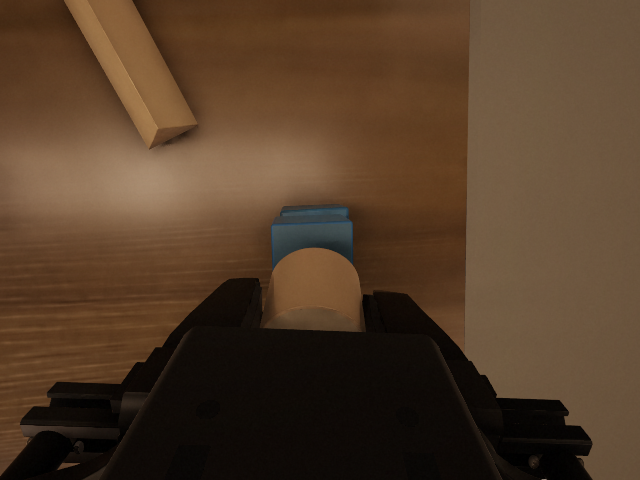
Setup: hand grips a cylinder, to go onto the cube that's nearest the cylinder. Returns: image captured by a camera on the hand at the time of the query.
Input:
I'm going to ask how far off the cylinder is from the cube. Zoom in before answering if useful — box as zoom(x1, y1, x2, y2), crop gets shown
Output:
zoom(230, 170, 400, 340)
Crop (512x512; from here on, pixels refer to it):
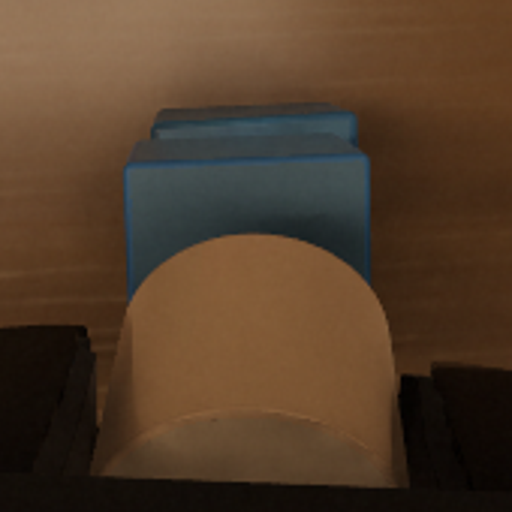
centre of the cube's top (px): [250, 277]
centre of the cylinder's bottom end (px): [255, 347]
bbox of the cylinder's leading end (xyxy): [121, 231, 389, 450]
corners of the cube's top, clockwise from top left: [118, 161], [371, 151], [375, 387], [130, 400]
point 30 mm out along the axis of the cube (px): [271, 349]
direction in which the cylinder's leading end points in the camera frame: [0.01, -0.48, 0.88]

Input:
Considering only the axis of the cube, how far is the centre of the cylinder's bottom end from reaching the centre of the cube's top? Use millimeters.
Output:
Can't tell exactly when looking along the axis: probably 3 to 17 mm. A side view would settle it.
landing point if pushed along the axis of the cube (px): [250, 327]

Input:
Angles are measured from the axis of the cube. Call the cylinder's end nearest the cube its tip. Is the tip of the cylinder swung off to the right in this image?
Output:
Yes.

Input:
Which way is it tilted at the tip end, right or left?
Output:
right

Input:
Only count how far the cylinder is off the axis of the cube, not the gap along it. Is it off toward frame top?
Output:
No

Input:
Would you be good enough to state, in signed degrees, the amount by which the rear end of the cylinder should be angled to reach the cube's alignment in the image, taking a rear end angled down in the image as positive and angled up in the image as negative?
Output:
-20°
